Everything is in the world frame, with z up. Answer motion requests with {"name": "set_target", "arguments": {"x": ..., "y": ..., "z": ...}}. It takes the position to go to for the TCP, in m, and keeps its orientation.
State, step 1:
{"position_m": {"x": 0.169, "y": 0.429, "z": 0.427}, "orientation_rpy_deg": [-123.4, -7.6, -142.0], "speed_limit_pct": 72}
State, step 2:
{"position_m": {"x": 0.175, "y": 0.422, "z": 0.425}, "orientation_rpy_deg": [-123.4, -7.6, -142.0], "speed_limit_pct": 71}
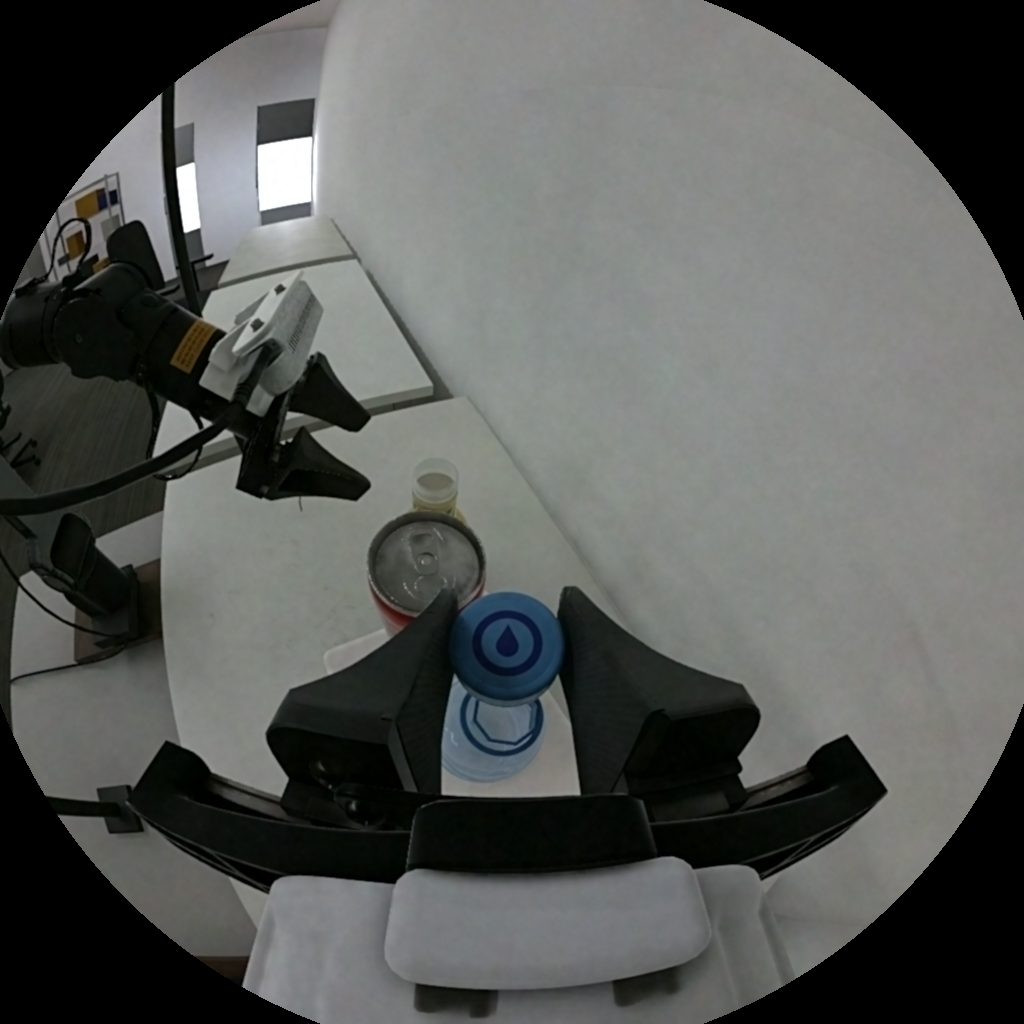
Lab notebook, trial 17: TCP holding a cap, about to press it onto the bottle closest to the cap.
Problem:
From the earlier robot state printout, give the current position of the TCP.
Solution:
{"x": 0.175, "y": 0.422, "z": 0.425}
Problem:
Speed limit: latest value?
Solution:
71%
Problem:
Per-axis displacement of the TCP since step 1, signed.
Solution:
{"x": 0.006, "y": -0.007, "z": -0.002}
